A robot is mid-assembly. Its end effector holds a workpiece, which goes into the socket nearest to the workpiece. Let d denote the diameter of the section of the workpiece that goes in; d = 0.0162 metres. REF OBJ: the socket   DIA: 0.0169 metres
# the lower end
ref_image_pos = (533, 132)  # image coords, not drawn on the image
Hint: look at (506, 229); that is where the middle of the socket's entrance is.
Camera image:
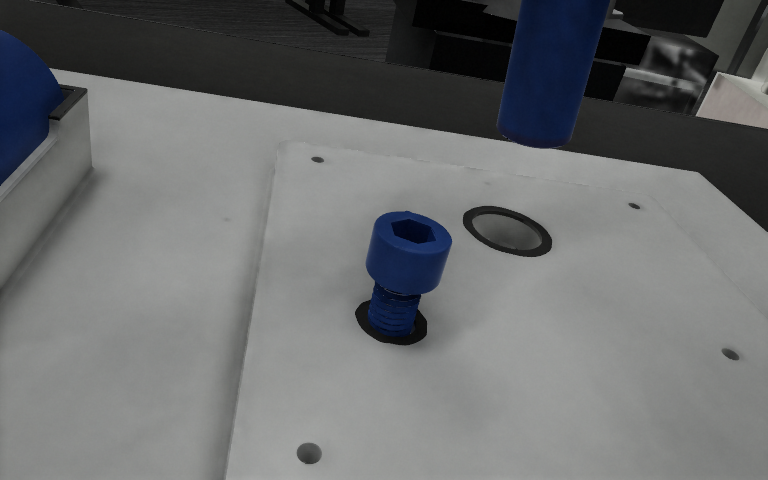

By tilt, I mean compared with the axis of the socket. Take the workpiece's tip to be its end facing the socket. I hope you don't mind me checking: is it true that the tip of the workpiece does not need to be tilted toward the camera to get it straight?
No

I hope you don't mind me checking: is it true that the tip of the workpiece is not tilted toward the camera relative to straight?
Yes

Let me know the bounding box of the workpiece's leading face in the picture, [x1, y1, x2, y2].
[496, 116, 570, 149]

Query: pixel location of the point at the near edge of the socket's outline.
(501, 246)

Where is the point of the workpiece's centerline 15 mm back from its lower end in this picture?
(549, 64)

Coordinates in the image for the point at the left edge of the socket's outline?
(472, 217)

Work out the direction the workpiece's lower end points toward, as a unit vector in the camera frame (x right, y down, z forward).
[-0.08, 0.80, 0.59]

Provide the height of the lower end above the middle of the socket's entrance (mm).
24.7
